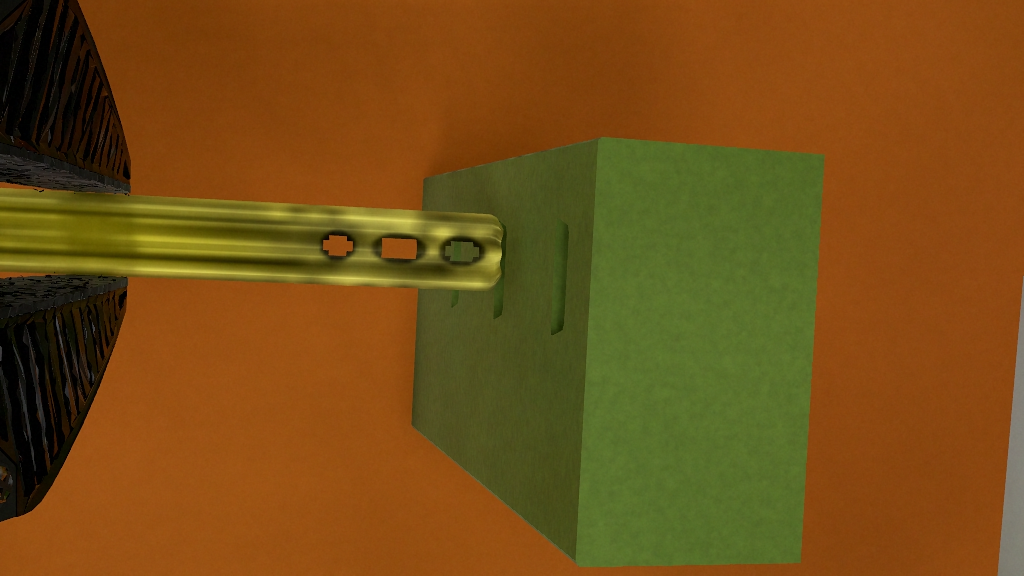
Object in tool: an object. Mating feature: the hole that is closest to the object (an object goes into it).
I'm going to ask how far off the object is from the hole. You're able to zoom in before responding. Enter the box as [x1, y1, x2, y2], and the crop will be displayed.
[220, 40, 590, 410]
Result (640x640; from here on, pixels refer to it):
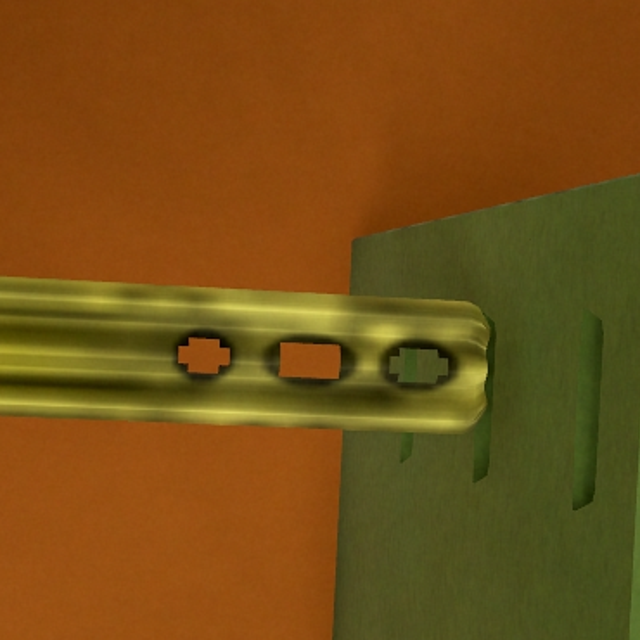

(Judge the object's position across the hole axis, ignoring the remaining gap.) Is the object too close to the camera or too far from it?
Too close

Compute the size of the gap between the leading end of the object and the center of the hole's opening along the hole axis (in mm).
3 mm

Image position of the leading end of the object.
(486, 369)

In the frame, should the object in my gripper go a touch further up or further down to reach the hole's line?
down

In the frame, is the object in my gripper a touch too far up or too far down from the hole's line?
up

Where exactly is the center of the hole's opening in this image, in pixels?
(484, 398)

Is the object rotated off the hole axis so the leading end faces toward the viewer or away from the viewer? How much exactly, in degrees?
toward, 2.3°

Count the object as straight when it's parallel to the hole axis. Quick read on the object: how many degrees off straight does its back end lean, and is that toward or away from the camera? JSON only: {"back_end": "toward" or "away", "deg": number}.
{"back_end": "away", "deg": 2.3}

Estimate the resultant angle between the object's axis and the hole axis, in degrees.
2.3°

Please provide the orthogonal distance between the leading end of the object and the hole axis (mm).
11 mm
